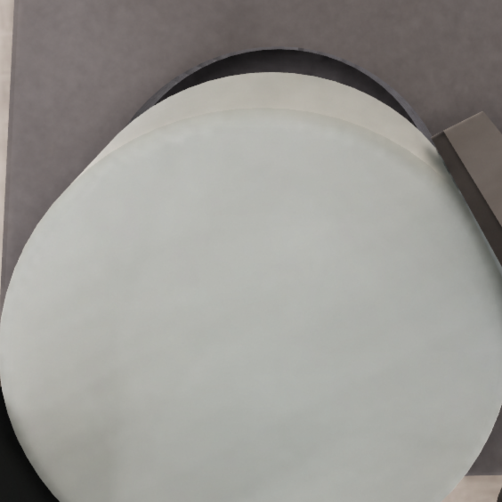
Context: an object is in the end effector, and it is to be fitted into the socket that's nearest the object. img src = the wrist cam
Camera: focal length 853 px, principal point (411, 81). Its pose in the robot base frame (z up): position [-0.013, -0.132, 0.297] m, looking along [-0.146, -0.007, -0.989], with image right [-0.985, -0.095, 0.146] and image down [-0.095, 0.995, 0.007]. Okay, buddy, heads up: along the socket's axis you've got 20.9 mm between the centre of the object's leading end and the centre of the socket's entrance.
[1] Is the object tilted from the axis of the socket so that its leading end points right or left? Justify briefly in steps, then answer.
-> Leading end at (273, 273)
20 mm back along its center line: (264, 350)
If it were straight, that would be at (271, 317)
The difference has a component of 6.6 px left
At about 9.86 px/mm, that's 6.6 / 9.86 = 0.7 mm
Its back end leans asin(0.7 / 20) = 2° that way, so its leading end points right
=> Right

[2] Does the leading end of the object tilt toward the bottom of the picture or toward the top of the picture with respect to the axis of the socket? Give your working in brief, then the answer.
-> Leading end at (273, 273)
20 mm back along its center line: (264, 350)
If it were straight, that would be at (271, 317)
The difference has a component of 33.9 px toward the bottom of the picture
At about 9.69 px/mm, that's 33.9 / 9.69 = 3.5 mm
Its back end leans asin(3.5 / 20) = 10° that way, so its leading end points toward the top of the picture
=> Up

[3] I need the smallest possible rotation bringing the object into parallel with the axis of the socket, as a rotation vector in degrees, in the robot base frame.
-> [10, -1, 0]

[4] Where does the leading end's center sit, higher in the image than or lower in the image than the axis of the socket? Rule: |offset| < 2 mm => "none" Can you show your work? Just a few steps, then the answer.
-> Leading end at (273, 273), socket at (278, 224)
Gap along the axis ≈ 20.9 mm
Pushed straight in, it lands at (275, 241)
Its miss has a component of 16.8 px toward the bottom of the picture
Scale that way ≈ 6.65 px/mm
Offset = 16.8 / 6.65 = 2.5 mm
=> Lower

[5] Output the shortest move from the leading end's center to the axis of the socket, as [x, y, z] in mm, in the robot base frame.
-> [-0.2, -2.6, 0.0]

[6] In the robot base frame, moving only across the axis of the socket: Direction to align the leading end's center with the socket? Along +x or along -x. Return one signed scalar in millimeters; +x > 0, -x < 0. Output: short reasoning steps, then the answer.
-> Move right ≈ 0.5 mm, along [-1.00, -0.10, 0.00]
Move toward the bottom of the picture ≈ -2.5 mm, along [-0.10, 1.00, 0.00]
x: 0.5 × -1.0 + -2.5 × -0.1 = -0.2 mm
=> -0.2

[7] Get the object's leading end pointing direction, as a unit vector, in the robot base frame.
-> [-0.02, -0.18, -0.98]

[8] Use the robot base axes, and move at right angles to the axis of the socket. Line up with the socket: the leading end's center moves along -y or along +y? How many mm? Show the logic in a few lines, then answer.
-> Move right ≈ 0.5 mm, along [-1.00, -0.10, 0.00]
Move toward the bottom of the picture ≈ -2.5 mm, along [-0.10, 1.00, 0.00]
y: 0.5 × -0.1 + -2.5 × 1.0 = -2.6 mm
=> 2.6 mm -y
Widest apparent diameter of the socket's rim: 363 px
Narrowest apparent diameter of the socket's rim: 351 px
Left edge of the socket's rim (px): (93, 229)
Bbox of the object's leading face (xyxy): [61, 71, 475, 458]
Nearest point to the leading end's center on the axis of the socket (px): (277, 252)
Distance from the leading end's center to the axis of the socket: 2.6 mm
